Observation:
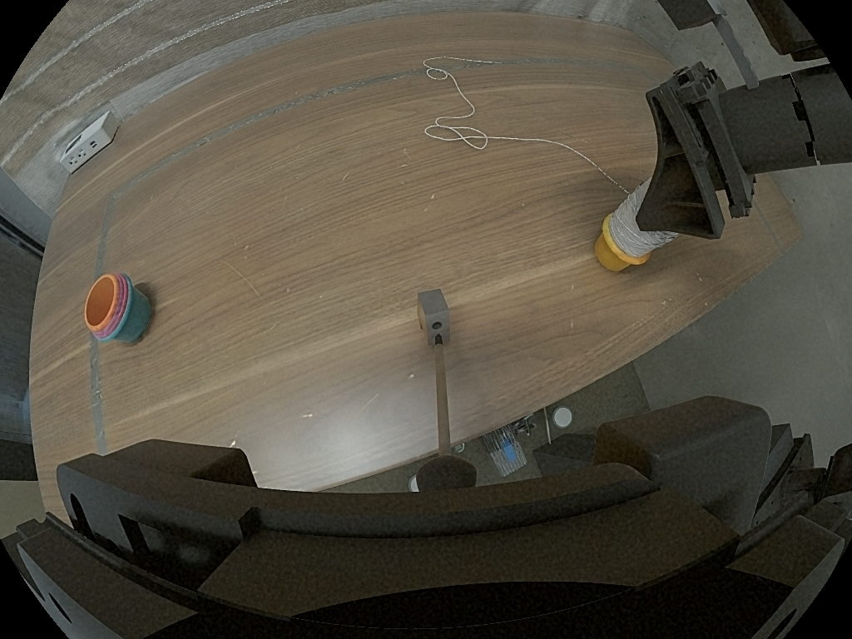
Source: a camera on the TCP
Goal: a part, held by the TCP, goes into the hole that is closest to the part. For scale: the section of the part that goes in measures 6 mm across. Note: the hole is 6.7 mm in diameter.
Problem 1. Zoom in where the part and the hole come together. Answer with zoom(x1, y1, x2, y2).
zoom(390, 290, 490, 390)
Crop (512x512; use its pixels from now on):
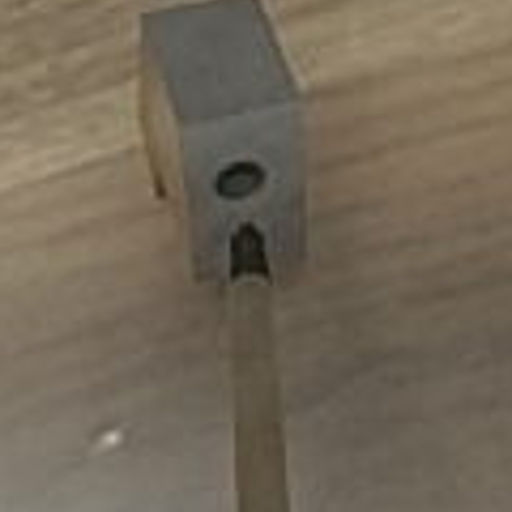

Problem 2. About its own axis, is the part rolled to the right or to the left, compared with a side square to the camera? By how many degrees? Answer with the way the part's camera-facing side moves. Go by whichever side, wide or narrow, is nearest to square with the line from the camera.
Hard to tell from this view: somewhere between 7 degrees left and 27 degrees right. A closer look or another angle would help.

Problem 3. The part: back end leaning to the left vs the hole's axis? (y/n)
yes

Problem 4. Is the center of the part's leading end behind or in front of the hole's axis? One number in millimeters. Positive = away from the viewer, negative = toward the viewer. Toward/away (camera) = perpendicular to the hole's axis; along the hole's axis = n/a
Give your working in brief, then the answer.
Leading end at (246, 226), hole at (239, 180)
Gap along the axis ≈ 2.6 mm
Pushed straight in, it lands at (241, 212)
Its miss has a component of 30.9 px away from the viewer
Scale that way ≈ 4.82 px/mm
Offset = 30.9 / 4.82 = 6.4 mm
Final answer: 6.4

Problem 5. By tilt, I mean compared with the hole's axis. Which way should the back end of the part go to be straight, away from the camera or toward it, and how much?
Away from the camera, 13 degrees.

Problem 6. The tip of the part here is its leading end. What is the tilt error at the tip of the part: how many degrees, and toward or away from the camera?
13° away from the camera

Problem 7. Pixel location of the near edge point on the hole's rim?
(233, 164)

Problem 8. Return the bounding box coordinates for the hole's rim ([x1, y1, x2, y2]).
[215, 162, 263, 197]

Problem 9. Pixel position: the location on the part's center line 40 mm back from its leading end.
(257, 430)

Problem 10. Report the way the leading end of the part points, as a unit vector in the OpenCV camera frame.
[0.00, -0.57, 0.82]

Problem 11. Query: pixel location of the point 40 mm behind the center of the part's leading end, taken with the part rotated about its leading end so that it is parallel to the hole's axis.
(330, 460)

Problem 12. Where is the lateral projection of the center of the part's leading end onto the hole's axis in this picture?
(244, 194)

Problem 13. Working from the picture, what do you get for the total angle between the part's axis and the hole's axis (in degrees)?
17 degrees
